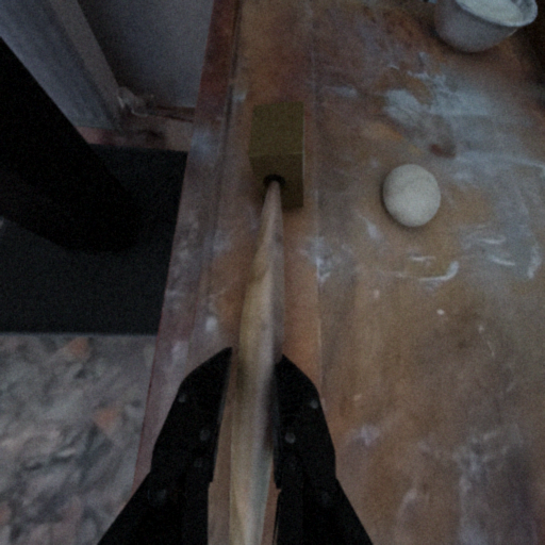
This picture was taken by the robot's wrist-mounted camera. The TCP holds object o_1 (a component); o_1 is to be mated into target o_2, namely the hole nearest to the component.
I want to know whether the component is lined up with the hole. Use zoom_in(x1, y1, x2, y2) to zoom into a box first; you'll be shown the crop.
zoom_in(210, 150, 320, 260)
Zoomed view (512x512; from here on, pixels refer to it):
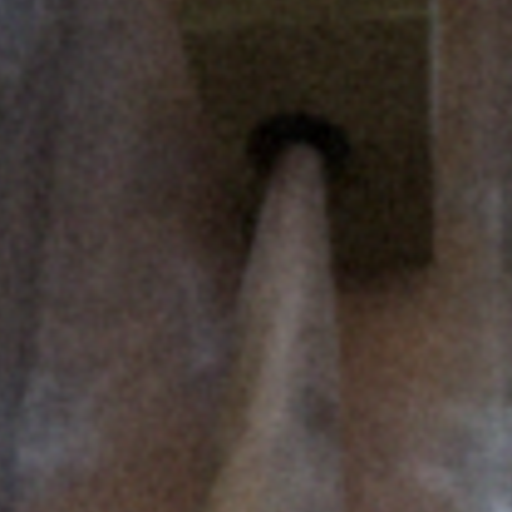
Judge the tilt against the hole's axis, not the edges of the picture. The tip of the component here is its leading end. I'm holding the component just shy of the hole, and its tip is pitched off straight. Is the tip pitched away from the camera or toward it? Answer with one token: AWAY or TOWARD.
TOWARD
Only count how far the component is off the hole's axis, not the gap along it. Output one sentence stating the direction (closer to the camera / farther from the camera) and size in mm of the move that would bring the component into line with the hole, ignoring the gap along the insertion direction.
Move it 3 mm farther from the camera.
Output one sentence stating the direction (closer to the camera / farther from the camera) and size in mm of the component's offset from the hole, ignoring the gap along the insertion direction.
The component is 3 mm closer to the camera.
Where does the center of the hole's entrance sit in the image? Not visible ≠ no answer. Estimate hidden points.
(299, 151)
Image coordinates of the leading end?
(299, 150)
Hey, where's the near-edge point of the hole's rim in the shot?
(302, 112)
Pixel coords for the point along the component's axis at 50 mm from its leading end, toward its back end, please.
(278, 396)
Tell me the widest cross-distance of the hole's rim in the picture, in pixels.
107 px
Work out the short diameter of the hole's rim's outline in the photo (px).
74 px
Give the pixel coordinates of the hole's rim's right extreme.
(352, 155)
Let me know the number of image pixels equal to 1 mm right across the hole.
5.2
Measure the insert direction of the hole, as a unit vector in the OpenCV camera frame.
[0.06, -0.95, 0.30]
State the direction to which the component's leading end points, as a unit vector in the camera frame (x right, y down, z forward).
[0.07, -0.97, 0.23]
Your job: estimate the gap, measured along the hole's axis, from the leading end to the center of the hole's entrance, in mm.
2 mm
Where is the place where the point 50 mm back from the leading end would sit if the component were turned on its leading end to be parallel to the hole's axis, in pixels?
(282, 388)
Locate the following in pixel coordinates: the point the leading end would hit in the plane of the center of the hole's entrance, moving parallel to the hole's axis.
(299, 142)
